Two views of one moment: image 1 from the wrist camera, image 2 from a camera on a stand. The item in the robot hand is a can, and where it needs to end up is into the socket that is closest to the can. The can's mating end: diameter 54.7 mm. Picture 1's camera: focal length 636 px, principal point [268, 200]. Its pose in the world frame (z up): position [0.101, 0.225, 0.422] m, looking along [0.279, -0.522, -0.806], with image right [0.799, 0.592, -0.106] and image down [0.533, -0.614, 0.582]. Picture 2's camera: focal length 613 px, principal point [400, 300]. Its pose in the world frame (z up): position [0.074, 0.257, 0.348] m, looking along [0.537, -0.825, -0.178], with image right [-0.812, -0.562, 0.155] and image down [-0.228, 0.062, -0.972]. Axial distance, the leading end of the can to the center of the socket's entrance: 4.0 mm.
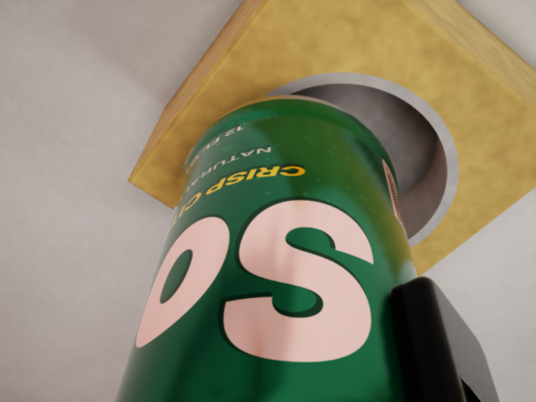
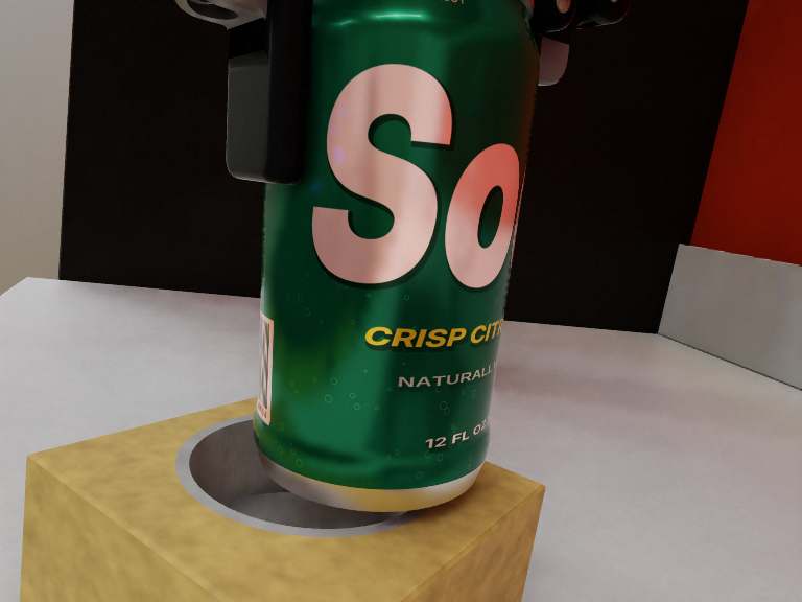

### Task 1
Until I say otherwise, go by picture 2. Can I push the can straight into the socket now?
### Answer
Not yet. Swing the can's rear end 3.8° right, pivoting on its leading end. Shift the can 13 mm left and 1 mm to the far side. Then slide it straight in.
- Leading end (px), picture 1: [288, 182]
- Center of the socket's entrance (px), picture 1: [339, 179]
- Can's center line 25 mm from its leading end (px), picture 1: [286, 243]
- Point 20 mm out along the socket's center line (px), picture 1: [338, 225]
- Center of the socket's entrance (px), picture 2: [312, 462]
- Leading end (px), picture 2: [370, 456]
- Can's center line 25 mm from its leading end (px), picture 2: [378, 354]
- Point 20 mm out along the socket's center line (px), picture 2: [323, 383]
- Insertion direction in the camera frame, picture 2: [-0.15, 0.97, 0.18]
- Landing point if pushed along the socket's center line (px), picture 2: [367, 471]
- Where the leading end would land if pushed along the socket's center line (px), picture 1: [289, 174]
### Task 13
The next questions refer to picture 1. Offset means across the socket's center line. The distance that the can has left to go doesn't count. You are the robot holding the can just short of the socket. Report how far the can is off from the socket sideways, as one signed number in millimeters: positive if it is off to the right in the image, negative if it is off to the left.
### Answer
-13 mm
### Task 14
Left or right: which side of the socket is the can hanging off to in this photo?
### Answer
left
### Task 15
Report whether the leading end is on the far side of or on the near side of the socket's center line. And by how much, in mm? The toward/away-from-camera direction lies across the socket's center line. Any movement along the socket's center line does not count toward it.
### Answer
0 mm
